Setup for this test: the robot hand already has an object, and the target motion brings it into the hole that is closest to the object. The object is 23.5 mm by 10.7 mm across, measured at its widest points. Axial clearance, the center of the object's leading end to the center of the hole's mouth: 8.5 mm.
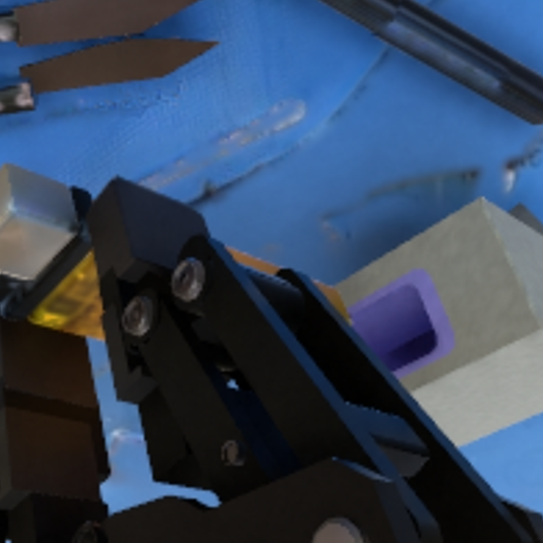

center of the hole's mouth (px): [369, 343]
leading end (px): [308, 337]
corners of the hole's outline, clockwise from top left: [306, 340], [413, 278], [441, 347], [326, 405]
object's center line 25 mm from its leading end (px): [226, 312]
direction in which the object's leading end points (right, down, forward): [0.74, 0.25, 0.63]
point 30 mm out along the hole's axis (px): [279, 313]
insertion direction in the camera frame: [0.72, 0.25, 0.65]
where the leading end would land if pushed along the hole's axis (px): [331, 344]
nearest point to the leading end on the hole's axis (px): [346, 335]

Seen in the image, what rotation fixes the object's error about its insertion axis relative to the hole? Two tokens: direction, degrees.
clockwise 6

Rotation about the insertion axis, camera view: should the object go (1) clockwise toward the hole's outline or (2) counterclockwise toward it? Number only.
1

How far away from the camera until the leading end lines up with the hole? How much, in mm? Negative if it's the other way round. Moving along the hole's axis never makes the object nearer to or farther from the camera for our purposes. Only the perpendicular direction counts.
-9.1

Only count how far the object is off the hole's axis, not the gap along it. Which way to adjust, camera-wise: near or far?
Near.

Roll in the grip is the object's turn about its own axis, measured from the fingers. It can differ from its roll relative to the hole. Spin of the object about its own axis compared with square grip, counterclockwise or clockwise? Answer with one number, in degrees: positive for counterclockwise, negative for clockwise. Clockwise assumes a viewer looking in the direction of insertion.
-2

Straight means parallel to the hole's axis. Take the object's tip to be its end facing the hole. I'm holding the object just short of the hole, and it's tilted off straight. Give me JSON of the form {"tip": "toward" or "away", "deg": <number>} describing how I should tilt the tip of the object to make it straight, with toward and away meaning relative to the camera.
{"tip": "away", "deg": 2}

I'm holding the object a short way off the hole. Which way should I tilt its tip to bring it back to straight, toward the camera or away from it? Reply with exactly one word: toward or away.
away
